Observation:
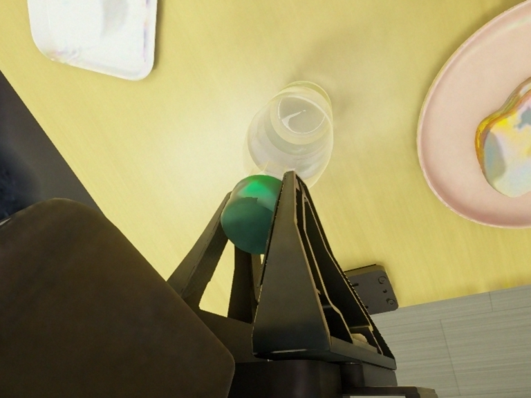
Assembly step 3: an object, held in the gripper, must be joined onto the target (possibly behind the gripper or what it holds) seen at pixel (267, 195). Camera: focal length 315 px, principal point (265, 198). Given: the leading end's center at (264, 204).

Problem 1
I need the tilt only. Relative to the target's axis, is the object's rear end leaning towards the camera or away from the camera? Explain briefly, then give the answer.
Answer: If it were straight, the object would be seen about 29° from end-on
It's seen about 37° from end-on
Its rear end leans 37 - 29 = 8° away from the camera, so its leading end points towards the camera
Answer: Away

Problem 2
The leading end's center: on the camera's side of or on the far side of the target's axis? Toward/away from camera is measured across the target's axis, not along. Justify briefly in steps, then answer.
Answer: Leading end at (264, 204), target at (267, 195)
Gap along the axis ≈ 5.2 mm
Pushed straight on, it lands at (266, 200)
Its miss has a component of 4.5 px away from the camera
Scale that way ≈ 1.87 px/mm
Offset = 4.5 / 1.87 = 2.4 mm
Answer: Far side
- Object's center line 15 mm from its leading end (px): (256, 225)
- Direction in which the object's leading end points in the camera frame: [0.22, -0.55, 0.80]
